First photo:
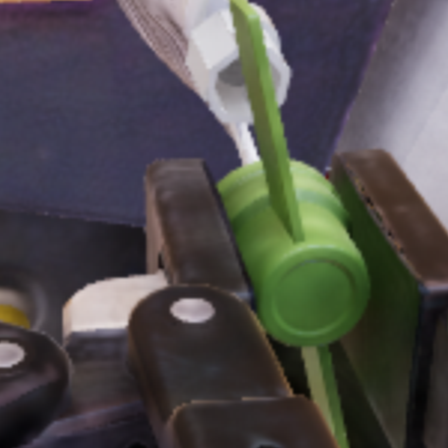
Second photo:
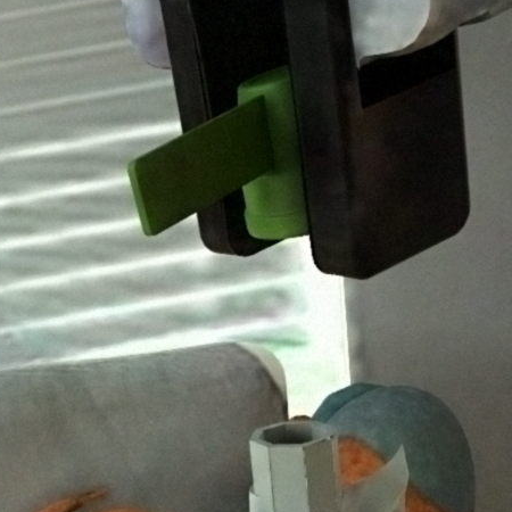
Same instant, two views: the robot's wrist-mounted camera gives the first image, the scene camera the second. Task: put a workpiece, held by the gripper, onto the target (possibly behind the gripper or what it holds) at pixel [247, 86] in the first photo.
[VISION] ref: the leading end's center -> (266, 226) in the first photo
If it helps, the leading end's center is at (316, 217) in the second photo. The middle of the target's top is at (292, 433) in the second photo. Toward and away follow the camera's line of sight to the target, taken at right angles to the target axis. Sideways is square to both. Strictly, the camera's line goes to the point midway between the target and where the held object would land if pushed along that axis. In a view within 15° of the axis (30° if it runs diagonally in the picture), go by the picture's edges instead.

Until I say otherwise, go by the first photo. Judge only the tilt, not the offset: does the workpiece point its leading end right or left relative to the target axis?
Left

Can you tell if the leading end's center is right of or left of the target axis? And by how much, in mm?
6 mm left

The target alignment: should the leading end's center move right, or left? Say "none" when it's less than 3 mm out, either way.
Right

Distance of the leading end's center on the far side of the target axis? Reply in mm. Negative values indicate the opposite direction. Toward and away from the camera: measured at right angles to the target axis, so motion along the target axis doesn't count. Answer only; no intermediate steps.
0

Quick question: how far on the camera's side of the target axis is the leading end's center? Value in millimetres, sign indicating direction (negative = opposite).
0

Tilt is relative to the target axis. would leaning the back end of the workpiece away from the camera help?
yes
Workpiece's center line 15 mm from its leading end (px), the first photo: (302, 279)
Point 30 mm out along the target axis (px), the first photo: (306, 198)
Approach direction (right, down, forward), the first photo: [-0.09, -0.59, 0.80]
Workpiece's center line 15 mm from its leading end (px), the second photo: (293, 108)
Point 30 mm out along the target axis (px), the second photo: (275, 231)
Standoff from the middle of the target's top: 32 mm
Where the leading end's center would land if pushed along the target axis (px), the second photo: (332, 435)
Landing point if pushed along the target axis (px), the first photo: (209, 106)

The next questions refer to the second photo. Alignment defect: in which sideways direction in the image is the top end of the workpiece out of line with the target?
Left

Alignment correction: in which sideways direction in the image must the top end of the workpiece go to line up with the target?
Right
